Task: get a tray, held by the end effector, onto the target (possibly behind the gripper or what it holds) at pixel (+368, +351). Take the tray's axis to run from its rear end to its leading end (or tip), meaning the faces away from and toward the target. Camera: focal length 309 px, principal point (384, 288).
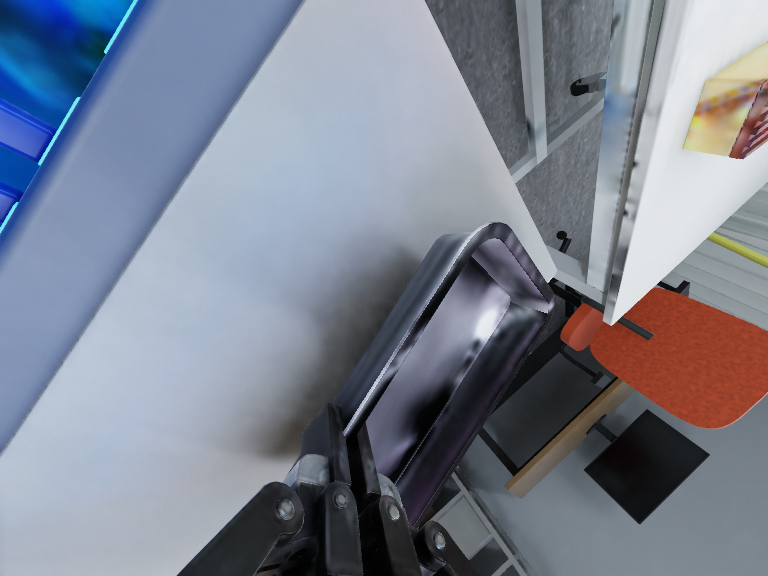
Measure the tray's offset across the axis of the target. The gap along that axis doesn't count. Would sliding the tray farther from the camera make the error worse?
Yes
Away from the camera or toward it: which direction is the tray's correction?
Toward the camera.
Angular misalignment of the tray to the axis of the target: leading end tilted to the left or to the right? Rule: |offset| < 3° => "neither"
Left
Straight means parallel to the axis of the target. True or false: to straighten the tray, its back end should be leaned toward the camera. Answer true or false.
false
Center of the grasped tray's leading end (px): (385, 420)
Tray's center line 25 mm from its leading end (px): (412, 452)
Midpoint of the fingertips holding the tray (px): (332, 424)
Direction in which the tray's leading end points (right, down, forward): [-0.58, -0.38, 0.72]
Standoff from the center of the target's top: 38.2 mm
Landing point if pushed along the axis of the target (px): (356, 374)
